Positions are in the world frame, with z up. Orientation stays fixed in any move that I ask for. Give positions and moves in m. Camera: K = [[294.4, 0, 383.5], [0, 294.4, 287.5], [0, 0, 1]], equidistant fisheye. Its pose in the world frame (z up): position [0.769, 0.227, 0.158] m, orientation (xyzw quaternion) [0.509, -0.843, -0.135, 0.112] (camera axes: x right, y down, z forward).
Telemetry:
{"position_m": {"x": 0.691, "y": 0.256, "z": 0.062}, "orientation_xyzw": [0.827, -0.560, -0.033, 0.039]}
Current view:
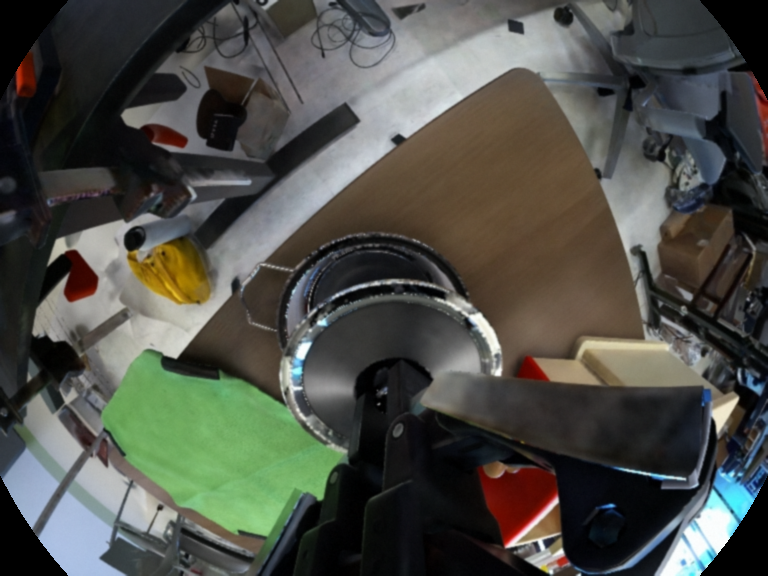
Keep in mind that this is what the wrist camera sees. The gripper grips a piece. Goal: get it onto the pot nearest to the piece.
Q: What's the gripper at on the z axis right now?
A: 0.062 m
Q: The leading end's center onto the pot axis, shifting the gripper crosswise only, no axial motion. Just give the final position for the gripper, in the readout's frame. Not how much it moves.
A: {"x": 0.705, "y": 0.257, "z": 0.062}
